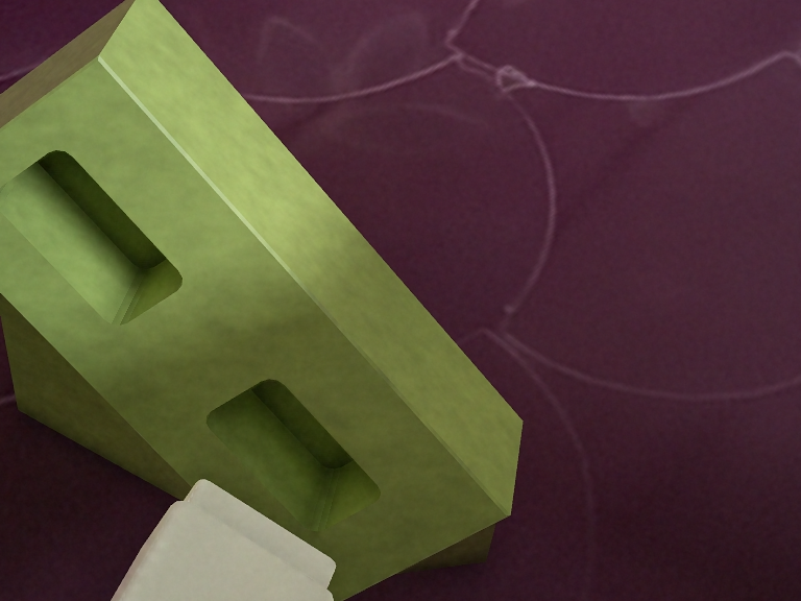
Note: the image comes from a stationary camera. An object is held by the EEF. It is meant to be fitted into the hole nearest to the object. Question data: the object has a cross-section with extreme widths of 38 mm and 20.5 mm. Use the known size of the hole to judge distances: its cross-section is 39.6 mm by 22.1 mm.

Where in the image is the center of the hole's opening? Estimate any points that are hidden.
[293, 457]

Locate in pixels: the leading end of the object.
[252, 544]

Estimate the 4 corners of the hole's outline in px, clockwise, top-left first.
[199, 418], [273, 373], [387, 496], [312, 536]

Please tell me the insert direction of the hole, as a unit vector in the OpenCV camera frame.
[0.14, -0.54, 0.83]

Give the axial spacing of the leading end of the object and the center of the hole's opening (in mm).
32

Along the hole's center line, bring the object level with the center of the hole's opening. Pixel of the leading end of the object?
[282, 449]

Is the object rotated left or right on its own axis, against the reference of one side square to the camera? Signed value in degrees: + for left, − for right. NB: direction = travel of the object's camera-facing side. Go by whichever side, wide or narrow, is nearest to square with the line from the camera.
-8

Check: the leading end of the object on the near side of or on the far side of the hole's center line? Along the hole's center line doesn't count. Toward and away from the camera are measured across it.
Near side

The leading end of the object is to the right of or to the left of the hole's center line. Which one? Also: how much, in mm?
3 mm left

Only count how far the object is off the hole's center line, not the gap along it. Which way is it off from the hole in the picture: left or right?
Left

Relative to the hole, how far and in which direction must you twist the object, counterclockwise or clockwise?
Twist it 21° clockwise.

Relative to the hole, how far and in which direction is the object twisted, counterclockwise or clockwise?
It's twisted 21° counterclockwise.

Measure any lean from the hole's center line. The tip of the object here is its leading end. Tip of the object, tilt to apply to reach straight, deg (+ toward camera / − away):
2°

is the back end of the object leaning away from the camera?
no

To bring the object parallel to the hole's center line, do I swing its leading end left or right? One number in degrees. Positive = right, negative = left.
-6

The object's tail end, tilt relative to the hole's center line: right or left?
Left
